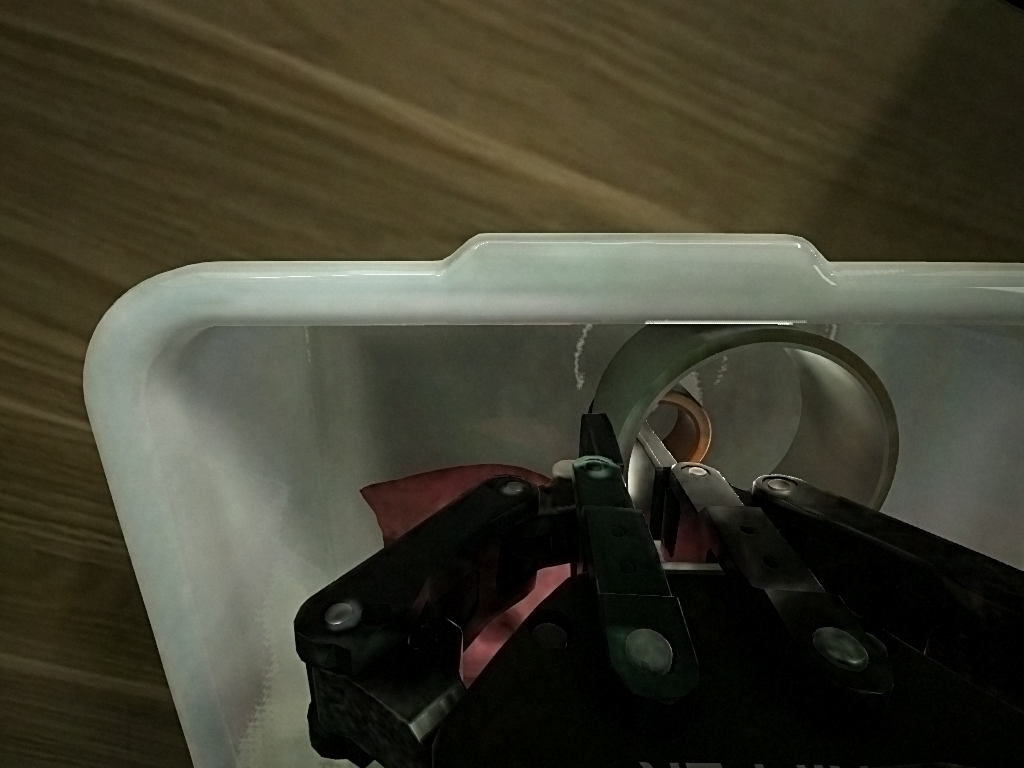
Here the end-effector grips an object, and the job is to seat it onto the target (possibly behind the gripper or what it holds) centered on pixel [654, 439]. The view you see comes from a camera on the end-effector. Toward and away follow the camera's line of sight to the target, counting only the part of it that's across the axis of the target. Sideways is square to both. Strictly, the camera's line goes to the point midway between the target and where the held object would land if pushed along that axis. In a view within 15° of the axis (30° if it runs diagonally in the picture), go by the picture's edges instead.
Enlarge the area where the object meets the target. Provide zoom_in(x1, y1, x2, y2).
zoom_in(570, 280, 890, 600)
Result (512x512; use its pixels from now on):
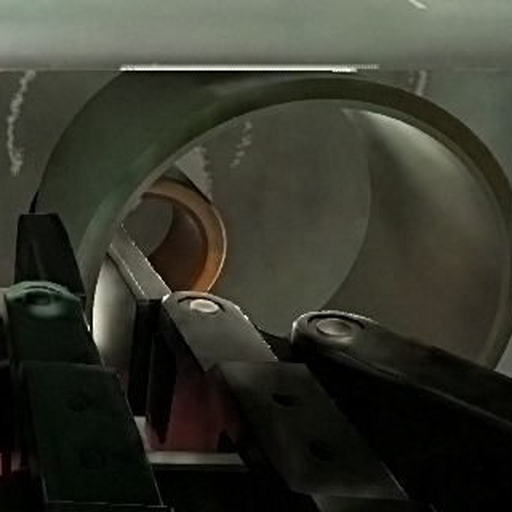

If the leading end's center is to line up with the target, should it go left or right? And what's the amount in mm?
19.9 mm left

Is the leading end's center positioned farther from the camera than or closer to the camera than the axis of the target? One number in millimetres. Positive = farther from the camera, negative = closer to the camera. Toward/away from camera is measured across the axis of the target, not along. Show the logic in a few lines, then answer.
Leading end at (210, 219), target at (134, 254)
Gap along the axis ≈ 10.2 mm
Pushed straight on, it lands at (195, 202)
Its miss has a component of 8.6 px closer to the camera
Scale that way ≈ 3.5 px/mm
Offset = 8.6 / 3.5 = 2.5 mm
Answer: -2.5

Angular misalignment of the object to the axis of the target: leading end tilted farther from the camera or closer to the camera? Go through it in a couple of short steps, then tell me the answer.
Leading end at (210, 219)
30 mm back along its center line: (261, 273)
If it were straight, that would be at (265, 279)
The difference has a component of 7.2 px closer to the camera
At about 4.17 px/mm, that's 7.2 / 4.17 = 1.7 mm
Its rear end leans asin(1.7 / 30) = 3° that way, so its leading end points farther from the camera
Answer: farther

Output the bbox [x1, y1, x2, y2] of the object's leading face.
[34, 38, 391, 377]

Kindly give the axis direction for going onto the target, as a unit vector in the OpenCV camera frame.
[-0.02, -0.35, 0.94]

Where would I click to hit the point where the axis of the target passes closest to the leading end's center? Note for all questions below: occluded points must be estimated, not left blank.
(146, 273)

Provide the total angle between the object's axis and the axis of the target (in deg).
3
